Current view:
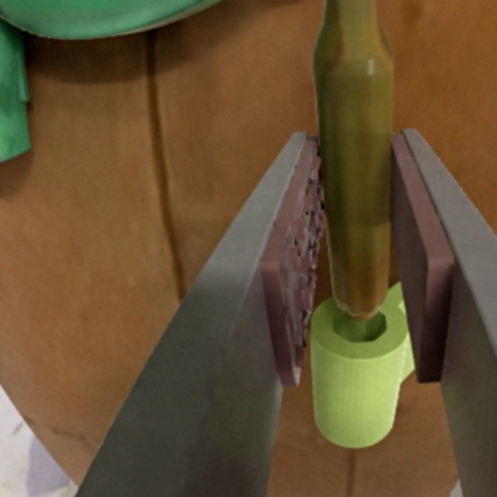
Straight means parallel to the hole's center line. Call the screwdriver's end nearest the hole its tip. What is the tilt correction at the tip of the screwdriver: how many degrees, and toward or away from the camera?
5° toward the camera
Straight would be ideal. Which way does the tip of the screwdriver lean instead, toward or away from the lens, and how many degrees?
Away from the lens, 5°
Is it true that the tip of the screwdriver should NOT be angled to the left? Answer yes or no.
no
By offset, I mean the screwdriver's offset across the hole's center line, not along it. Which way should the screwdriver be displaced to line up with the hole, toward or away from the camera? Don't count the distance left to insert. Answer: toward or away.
away
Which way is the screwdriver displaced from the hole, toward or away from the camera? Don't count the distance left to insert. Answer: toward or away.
toward
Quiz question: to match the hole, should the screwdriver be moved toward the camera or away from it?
Away from it
